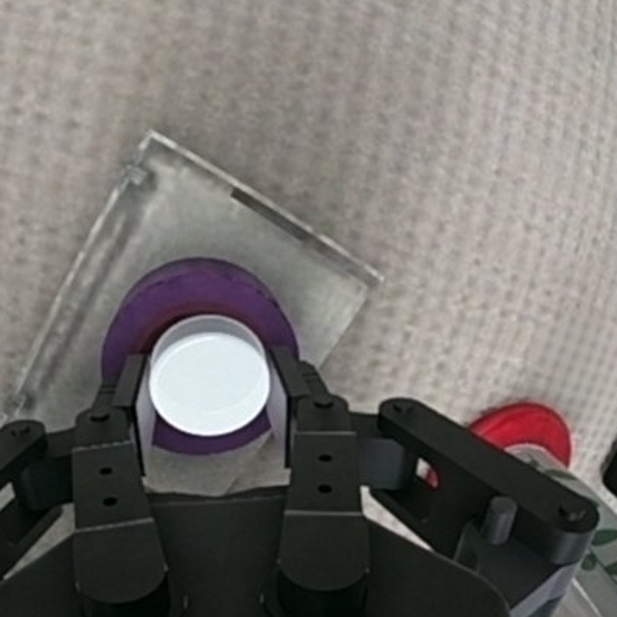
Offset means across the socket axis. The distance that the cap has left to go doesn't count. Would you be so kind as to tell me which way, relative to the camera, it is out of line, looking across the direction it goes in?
Toward the camera

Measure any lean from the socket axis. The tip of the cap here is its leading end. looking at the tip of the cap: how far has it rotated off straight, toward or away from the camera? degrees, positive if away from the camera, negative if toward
-6°

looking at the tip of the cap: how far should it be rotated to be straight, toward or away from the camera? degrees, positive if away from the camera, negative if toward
+6°

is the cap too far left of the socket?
no

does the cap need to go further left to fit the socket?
yes
